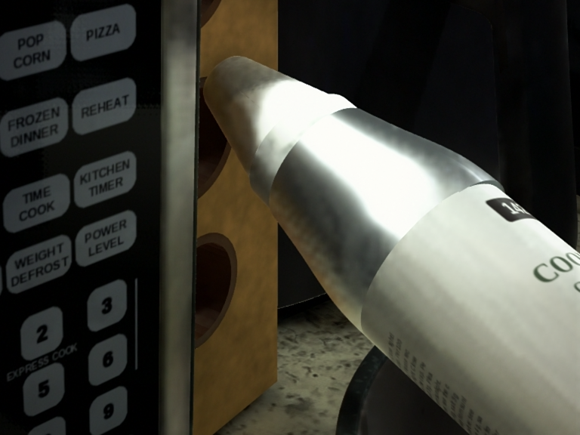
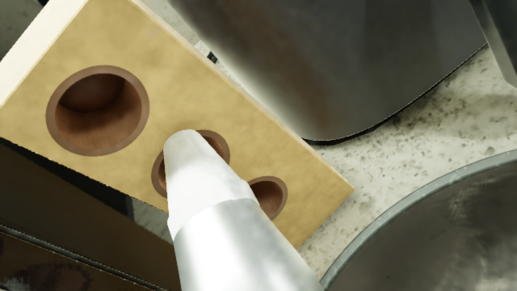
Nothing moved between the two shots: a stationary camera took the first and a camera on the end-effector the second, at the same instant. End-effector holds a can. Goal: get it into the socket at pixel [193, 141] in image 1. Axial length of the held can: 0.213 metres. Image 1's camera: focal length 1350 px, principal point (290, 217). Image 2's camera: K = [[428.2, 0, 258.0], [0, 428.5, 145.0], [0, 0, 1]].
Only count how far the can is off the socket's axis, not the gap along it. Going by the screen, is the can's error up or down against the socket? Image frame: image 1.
The error is up on the screen.
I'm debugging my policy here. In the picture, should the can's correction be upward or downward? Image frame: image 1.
Downward
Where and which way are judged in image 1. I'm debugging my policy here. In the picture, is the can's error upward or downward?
Upward
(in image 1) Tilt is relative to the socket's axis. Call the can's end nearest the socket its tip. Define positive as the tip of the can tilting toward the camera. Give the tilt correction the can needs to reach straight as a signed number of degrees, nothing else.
3
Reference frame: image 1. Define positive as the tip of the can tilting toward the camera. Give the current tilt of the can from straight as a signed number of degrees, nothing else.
-3
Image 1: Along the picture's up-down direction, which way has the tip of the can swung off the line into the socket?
Upward
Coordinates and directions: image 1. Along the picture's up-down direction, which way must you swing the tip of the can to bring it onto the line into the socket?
Downward
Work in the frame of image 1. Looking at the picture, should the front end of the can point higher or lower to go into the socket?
lower
